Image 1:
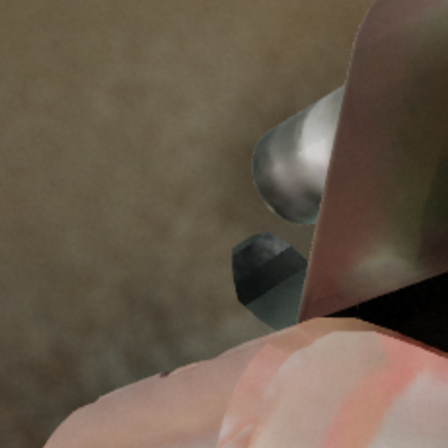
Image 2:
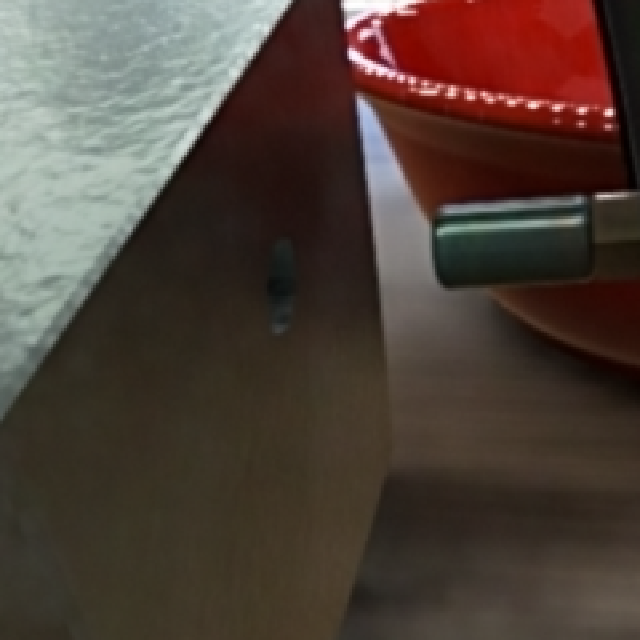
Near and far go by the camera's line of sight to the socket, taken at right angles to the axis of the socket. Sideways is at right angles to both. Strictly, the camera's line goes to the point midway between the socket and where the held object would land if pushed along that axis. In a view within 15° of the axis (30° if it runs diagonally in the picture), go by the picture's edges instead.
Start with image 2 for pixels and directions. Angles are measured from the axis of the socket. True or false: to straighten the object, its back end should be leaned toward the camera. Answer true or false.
false
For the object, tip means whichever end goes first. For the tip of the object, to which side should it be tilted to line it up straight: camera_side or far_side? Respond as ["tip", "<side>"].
["tip", "camera_side"]
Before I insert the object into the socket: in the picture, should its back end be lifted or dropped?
Dropped
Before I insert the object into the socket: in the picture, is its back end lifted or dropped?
Lifted
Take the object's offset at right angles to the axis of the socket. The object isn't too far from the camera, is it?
Yes, it is.
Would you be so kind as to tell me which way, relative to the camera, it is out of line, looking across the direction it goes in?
Away from the camera
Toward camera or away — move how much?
6 mm toward the camera.
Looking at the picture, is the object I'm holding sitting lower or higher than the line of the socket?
higher
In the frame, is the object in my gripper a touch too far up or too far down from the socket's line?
up
